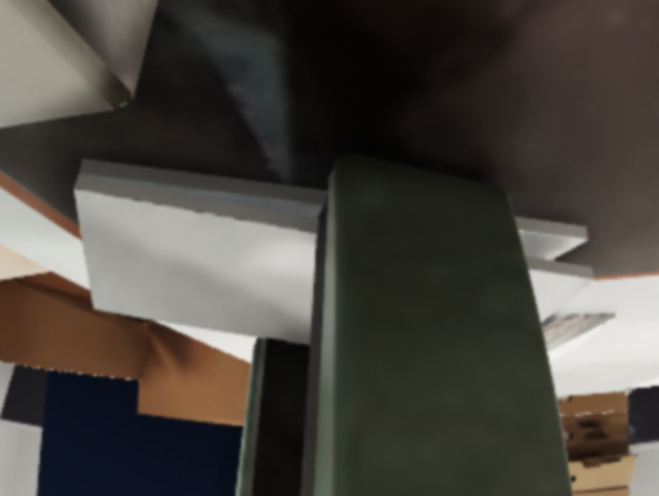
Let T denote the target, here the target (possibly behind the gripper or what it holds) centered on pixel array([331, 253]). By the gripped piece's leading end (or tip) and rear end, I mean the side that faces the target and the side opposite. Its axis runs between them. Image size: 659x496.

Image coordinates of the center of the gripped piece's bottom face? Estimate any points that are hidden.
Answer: (329, 289)
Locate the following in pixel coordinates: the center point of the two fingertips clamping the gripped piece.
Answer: (354, 291)
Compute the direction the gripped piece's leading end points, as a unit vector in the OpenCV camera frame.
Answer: [0.04, -0.80, 0.60]
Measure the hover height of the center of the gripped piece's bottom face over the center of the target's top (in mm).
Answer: 6.1 mm
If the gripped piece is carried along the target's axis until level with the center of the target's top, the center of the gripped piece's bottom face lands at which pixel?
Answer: (330, 251)
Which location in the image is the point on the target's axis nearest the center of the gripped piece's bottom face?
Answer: (330, 290)
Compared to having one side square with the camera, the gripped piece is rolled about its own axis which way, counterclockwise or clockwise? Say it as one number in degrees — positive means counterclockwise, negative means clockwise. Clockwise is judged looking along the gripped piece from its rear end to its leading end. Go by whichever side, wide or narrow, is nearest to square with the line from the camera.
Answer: -15
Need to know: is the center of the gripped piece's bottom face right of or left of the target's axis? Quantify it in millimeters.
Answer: Left, 0.1 mm
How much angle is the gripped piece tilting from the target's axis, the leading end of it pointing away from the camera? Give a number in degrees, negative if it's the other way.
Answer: 13
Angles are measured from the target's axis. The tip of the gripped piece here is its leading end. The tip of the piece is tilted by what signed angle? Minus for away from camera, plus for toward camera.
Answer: -13°
